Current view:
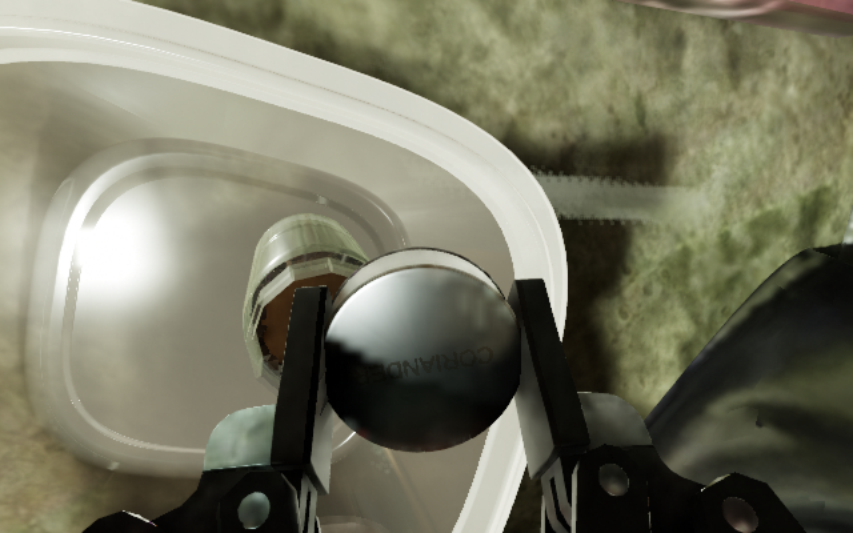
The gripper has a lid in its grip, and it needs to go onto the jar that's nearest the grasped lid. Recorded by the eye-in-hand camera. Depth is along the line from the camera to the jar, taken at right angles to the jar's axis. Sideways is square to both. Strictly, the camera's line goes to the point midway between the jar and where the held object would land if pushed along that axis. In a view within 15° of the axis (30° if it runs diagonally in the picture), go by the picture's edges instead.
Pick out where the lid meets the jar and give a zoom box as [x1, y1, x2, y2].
[200, 100, 630, 530]
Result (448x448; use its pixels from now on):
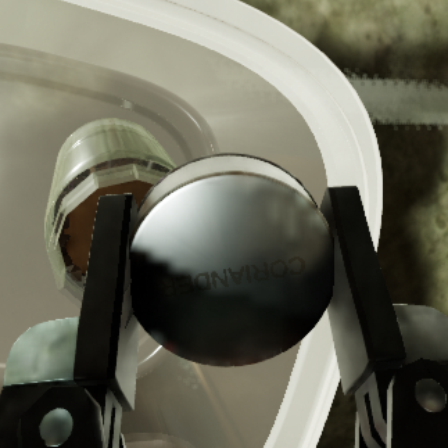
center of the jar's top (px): (133, 251)
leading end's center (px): (228, 246)
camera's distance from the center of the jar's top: 12.0 cm
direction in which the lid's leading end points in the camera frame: [-0.07, -0.26, 0.96]
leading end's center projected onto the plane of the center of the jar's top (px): (217, 232)
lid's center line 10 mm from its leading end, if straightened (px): (241, 264)

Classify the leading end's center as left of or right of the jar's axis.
right

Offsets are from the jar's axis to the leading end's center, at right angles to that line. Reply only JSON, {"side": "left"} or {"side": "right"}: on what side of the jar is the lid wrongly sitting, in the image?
{"side": "right"}

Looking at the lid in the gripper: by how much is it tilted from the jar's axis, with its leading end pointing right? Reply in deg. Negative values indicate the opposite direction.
12.4
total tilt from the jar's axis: 13.2°
